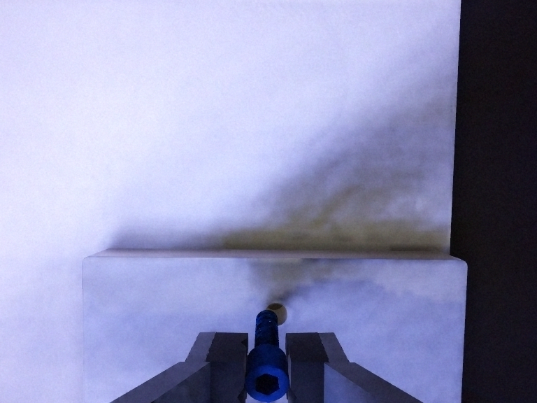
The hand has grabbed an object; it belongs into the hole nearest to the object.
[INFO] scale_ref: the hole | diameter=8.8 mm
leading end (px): [266, 318]
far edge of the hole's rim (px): [276, 325]
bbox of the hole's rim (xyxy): [264, 303, 287, 325]
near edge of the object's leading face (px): [266, 308]
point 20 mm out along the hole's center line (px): [278, 344]
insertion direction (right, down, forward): [-0.02, -0.04, 1.00]
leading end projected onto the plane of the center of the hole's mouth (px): [266, 313]
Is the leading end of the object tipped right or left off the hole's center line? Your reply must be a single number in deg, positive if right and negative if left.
1
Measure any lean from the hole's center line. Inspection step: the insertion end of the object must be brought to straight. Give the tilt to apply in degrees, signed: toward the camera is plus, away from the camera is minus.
-10°
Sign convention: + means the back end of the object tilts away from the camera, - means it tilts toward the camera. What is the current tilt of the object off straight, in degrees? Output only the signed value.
+10
